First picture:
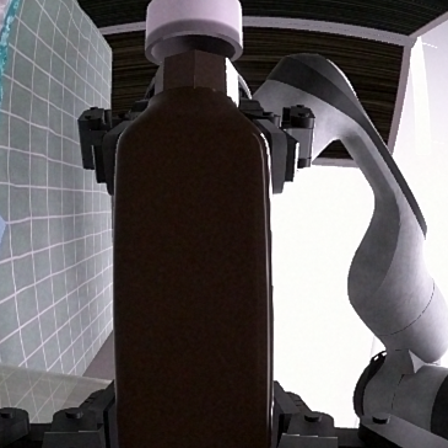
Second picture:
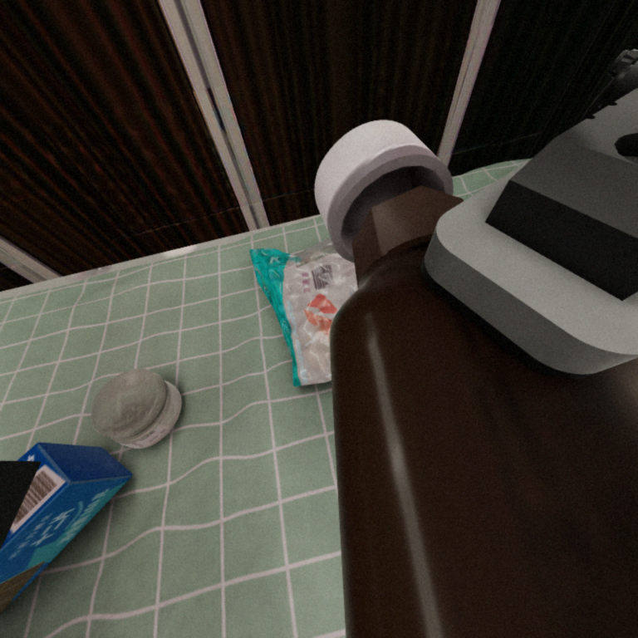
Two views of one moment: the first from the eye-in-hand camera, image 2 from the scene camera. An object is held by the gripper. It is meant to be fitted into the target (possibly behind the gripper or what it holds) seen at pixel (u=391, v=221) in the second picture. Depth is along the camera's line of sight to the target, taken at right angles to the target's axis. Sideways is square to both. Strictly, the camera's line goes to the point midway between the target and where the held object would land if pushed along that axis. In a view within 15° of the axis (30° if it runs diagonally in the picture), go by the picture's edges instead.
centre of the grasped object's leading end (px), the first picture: (196, 72)
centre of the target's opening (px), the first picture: (193, 51)
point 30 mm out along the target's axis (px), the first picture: (194, 125)
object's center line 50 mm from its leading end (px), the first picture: (196, 198)
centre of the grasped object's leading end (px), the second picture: (406, 237)
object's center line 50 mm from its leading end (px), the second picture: (465, 433)
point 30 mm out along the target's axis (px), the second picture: (442, 299)
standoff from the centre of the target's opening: 8.8 mm
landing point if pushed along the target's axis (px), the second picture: (393, 218)
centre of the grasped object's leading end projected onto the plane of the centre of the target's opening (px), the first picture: (195, 52)
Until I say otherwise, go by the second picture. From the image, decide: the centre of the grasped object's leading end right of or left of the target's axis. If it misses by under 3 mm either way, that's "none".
none
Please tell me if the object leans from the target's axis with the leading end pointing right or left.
right
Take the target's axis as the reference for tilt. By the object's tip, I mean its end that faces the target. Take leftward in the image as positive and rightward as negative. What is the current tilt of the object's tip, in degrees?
-11°
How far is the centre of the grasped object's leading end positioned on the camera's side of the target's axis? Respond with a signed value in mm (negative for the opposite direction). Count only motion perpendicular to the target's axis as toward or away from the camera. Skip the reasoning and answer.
+0.4
